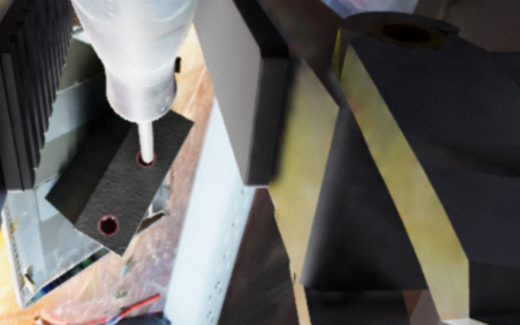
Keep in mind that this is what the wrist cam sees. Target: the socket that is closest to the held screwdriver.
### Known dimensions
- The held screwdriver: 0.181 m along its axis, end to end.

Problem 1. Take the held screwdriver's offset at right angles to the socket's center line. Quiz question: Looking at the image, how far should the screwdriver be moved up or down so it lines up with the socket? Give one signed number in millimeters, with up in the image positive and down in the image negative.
+2.1 mm
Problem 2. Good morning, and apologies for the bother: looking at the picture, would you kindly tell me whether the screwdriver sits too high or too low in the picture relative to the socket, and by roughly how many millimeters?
Too low, by 2.1 mm
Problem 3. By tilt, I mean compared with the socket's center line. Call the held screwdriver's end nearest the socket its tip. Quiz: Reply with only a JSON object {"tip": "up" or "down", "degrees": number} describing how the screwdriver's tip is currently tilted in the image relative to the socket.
{"tip": "down", "degrees": 7.6}
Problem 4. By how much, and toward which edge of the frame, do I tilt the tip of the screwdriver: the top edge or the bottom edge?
7.6° toward the top edge
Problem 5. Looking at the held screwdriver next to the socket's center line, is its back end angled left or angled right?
Left
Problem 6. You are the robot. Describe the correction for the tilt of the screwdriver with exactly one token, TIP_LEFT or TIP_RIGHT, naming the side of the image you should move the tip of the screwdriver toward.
TIP_LEFT
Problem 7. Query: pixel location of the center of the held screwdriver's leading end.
(148, 161)
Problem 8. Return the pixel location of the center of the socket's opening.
(146, 158)
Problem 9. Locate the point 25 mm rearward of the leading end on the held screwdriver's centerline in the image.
(147, 144)
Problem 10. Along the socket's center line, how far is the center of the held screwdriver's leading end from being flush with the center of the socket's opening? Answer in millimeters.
Can't tell exactly when looking along the axis: probably 0 to 11 mm. A side view would settle it.
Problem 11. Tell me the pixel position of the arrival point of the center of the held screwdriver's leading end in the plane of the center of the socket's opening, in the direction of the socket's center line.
(147, 162)
